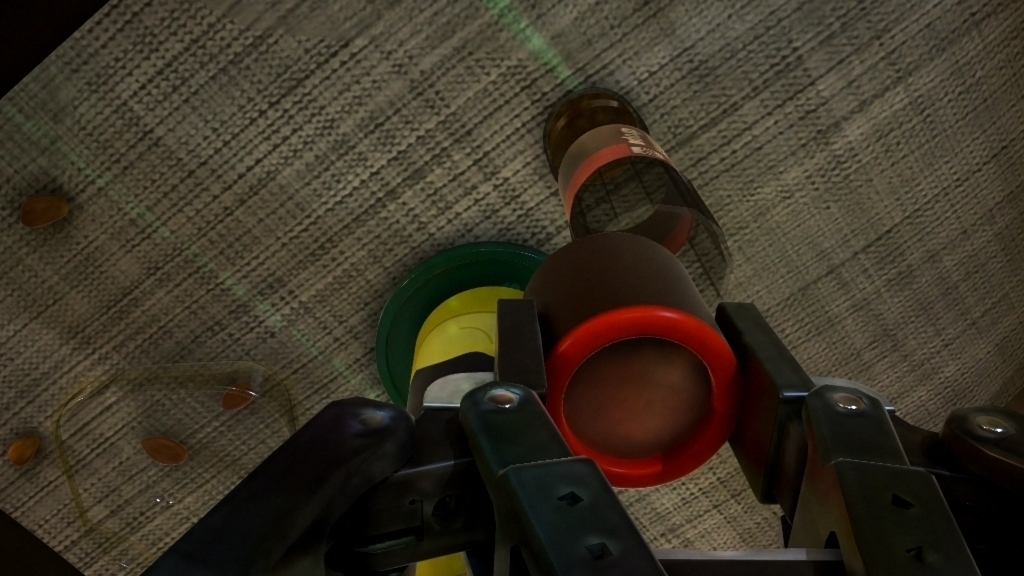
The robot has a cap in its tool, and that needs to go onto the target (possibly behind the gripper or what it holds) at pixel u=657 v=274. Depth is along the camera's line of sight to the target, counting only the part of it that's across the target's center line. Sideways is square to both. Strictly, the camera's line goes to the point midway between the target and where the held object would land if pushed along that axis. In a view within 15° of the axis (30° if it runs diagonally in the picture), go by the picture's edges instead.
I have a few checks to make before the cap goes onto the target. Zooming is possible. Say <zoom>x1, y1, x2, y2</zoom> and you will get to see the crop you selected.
<zoom>390, 0, 880, 490</zoom>
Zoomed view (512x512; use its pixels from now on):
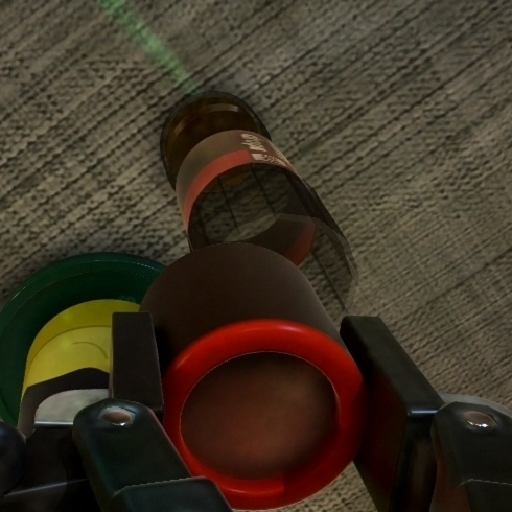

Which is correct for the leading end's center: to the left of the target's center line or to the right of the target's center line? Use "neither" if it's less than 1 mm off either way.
Left

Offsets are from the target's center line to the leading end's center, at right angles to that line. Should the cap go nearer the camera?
Yes

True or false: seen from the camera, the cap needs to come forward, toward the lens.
True

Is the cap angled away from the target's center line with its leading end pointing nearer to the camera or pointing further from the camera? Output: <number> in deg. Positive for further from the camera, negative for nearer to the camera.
1

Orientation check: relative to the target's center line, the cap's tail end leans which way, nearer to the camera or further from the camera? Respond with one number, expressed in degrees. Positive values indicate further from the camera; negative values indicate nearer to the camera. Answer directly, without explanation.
-1
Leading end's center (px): (228,329)
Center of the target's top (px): (279,287)
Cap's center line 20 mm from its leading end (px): (241,377)
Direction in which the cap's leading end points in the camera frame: [-0.02, -0.42, 0.91]
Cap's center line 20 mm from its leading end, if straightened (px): (241,379)
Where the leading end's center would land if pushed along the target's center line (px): (225,317)
